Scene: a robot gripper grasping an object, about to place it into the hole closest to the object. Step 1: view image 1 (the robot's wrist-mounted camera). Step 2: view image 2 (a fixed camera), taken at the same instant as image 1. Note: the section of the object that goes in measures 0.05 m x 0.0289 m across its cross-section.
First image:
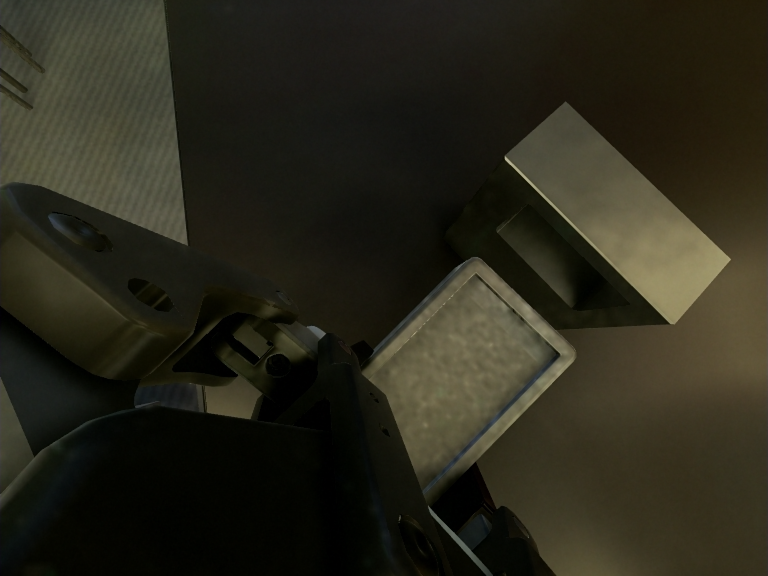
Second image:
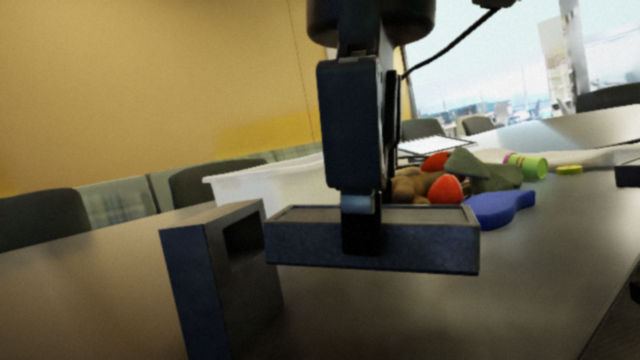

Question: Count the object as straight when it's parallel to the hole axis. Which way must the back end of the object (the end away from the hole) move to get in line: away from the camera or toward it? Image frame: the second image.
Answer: Toward it
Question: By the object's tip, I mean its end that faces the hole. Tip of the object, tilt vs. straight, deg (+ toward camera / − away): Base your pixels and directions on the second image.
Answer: 4.0°
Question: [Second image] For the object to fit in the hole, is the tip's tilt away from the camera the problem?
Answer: No
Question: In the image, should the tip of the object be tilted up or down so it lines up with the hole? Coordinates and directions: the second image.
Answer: down
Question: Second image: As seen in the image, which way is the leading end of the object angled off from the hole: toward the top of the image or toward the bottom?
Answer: top
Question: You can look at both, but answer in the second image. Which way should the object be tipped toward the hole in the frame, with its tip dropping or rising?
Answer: dropping
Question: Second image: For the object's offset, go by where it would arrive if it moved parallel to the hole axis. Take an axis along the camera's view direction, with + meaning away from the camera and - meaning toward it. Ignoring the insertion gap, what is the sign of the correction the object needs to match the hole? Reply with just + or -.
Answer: +
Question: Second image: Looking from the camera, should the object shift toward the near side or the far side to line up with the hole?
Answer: Far side
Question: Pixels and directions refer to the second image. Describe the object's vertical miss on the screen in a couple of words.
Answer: Too far up
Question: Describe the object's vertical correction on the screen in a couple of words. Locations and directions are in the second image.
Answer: Move it down
